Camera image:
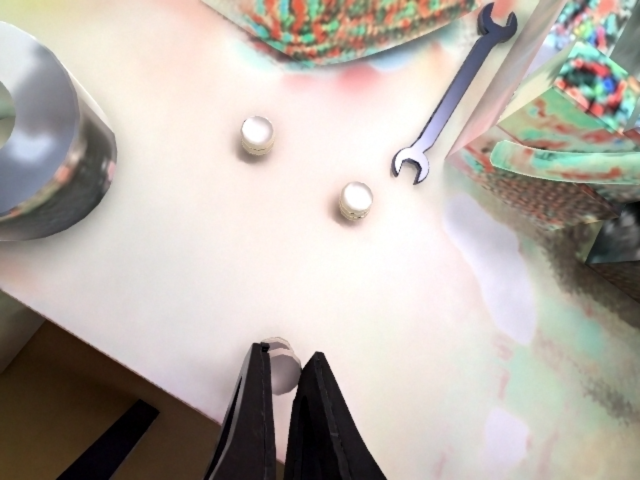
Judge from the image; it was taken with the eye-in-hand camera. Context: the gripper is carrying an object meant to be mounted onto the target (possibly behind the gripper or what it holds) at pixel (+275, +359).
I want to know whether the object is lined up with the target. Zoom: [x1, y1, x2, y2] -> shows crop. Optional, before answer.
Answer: [220, 310, 330, 420]
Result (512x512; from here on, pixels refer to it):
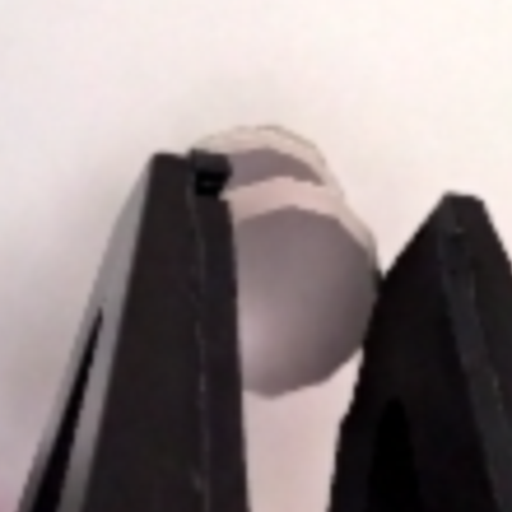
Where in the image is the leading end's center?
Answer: [271, 277]
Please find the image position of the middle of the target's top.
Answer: [256, 232]
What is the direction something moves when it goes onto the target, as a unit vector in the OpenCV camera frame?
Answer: [-0.17, 0.12, 0.98]
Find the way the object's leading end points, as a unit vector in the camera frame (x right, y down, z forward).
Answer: [-0.29, -0.05, 0.96]
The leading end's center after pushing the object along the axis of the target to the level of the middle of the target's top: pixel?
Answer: [258, 230]
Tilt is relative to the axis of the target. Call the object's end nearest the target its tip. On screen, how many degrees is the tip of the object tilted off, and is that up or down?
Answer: 10°, up
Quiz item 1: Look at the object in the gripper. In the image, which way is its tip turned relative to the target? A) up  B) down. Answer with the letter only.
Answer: A
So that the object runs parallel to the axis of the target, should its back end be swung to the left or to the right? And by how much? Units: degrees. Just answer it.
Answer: 7° left
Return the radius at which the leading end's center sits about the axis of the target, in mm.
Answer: 0.2
